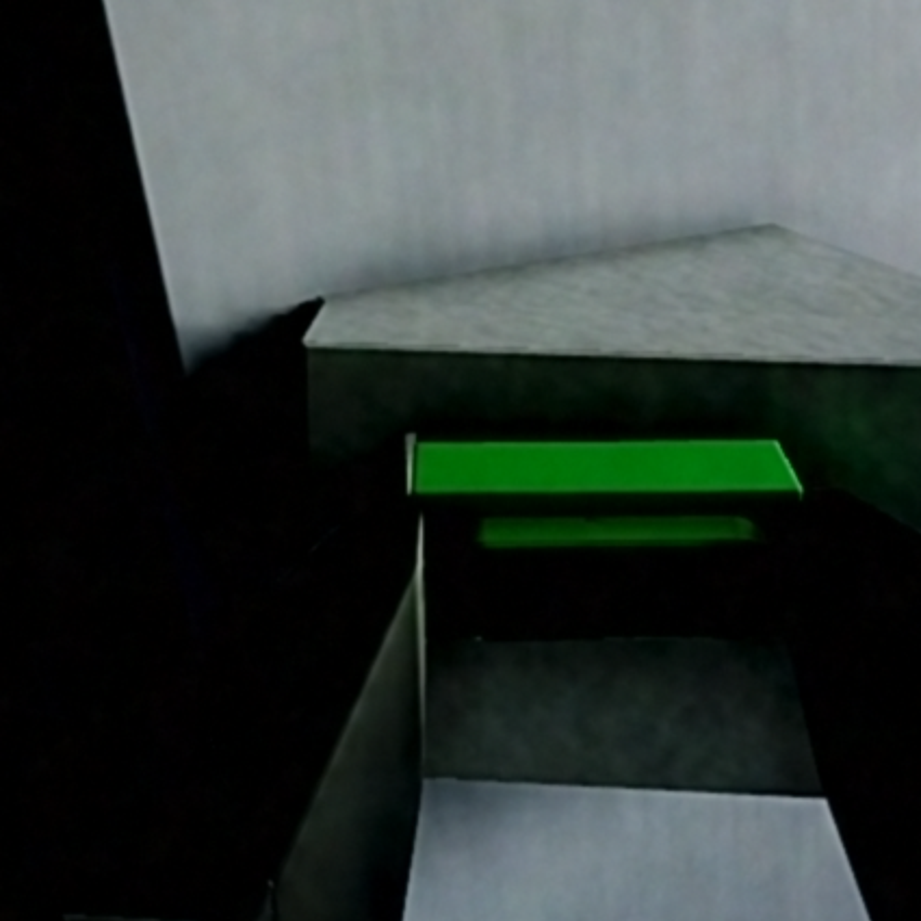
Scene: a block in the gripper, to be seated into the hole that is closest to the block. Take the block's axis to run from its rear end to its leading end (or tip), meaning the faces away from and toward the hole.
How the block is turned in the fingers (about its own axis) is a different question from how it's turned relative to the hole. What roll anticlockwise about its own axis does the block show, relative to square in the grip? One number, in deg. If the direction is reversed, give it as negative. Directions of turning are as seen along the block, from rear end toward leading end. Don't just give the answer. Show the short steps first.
Across its leading end, its midline runs from (414, 511) to (777, 508)
Square in the fingers, that would run from (414, 512) to (777, 506)
So it's rolled about 1° clockwise
So: -1
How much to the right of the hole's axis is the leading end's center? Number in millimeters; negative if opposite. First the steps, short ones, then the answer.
Leading end at (596, 509), hole at (599, 534)
Gap along the axis ≈ 6.7 mm
Pushed straight in, it lands at (595, 476)
Its miss has a component of 2.3 px to the left
Scale that way ≈ 11.71 px/mm
Offset = 2.3 / 11.71 = 0.2 mm
So: -0.2
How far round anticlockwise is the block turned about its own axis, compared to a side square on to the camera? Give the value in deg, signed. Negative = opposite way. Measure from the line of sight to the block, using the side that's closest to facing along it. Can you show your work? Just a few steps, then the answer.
Across its leading end, its midline runs from (414, 511) to (777, 508)
Square to the camera, that would run from (418, 541) to (776, 477)
So it's rolled about 11° clockwise
So: -11
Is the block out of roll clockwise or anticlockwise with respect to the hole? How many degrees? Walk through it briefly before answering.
Across its leading end, its midline runs from (414, 511) to (777, 508)
Matched to the hole, that would run from (414, 509) to (777, 509)
So it's rolled about 1° anticlockwise
So: Anticlockwise, 1°
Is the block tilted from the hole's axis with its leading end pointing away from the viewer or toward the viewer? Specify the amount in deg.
Toward, 6°
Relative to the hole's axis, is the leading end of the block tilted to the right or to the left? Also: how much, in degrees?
Left, 4°
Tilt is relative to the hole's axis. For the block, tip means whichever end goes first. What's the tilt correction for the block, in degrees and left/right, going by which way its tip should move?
4° right
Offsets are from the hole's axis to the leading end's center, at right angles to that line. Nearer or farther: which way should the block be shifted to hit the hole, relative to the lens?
Farther
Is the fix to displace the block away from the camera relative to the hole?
Yes
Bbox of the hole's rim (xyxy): [405, 432, 804, 635]
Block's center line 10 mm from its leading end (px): (609, 578)
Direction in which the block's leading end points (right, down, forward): [-0.01, -0.33, 0.94]
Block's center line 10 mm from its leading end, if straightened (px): (598, 566)
